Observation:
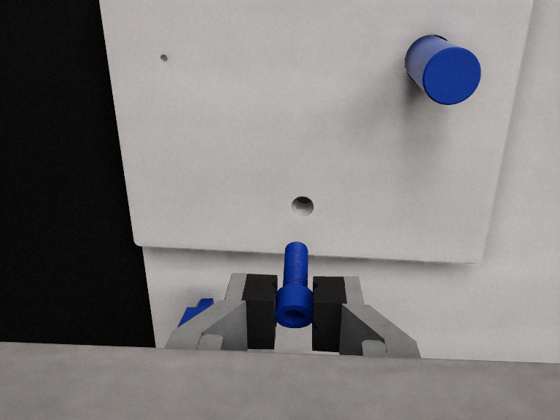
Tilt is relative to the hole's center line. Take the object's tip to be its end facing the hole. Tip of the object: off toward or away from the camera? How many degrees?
Toward, 17.6°
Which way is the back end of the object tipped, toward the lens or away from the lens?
Away from the lens
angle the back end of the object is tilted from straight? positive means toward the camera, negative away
-17.6°
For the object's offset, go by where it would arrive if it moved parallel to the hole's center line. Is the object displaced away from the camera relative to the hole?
Yes
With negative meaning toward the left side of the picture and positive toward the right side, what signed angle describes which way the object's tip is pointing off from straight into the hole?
-5.1°
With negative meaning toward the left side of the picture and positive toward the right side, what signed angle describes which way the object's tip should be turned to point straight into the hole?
+5.1°
